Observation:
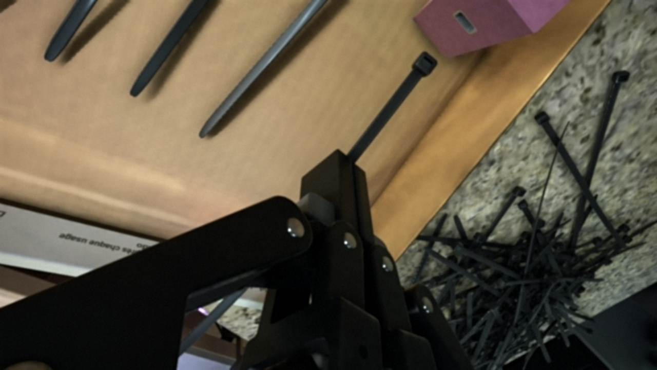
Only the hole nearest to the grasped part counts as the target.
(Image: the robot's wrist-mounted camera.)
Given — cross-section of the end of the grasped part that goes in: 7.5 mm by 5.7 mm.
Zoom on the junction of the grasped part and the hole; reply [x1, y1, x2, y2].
[350, 0, 530, 180]
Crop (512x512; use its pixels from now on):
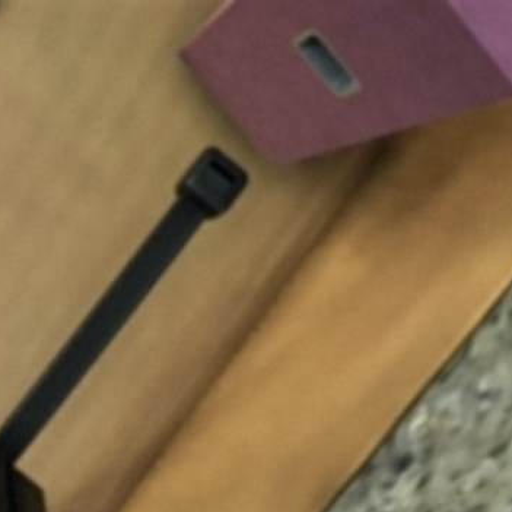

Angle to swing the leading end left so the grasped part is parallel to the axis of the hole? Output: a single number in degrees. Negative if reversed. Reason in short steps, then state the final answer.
Leading end at (228, 162)
30 mm back along its center line: (76, 340)
If it were straight, that would be at (62, 329)
The difference has a component of 17.4 px right
At about 7.27 px/mm, that's 17.4 / 7.27 = 2.4 mm
Its back end leans asin(2.4 / 30) = 5° that way, so its leading end points left
Answer: -5

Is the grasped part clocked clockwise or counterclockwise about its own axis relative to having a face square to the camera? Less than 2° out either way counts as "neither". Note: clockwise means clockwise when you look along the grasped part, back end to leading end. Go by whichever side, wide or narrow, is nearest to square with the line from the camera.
clockwise

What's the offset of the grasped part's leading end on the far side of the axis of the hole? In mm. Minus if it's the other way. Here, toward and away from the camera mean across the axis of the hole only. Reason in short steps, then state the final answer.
Leading end at (228, 162), hole at (326, 64)
Gap along the axis ≈ 16.8 mm
Pushed straight in, it lands at (329, 60)
Its miss has a component of 5.4 px closer to the camera
Scale that way ≈ 3.36 px/mm
Offset = 5.4 / 3.36 = 1.6 mm
Answer: -1.6

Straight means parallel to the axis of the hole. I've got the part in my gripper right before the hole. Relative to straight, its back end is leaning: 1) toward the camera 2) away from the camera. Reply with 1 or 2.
1

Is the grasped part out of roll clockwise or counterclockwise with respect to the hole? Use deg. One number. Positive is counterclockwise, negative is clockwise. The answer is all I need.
4
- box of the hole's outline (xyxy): [295, 32, 358, 94]
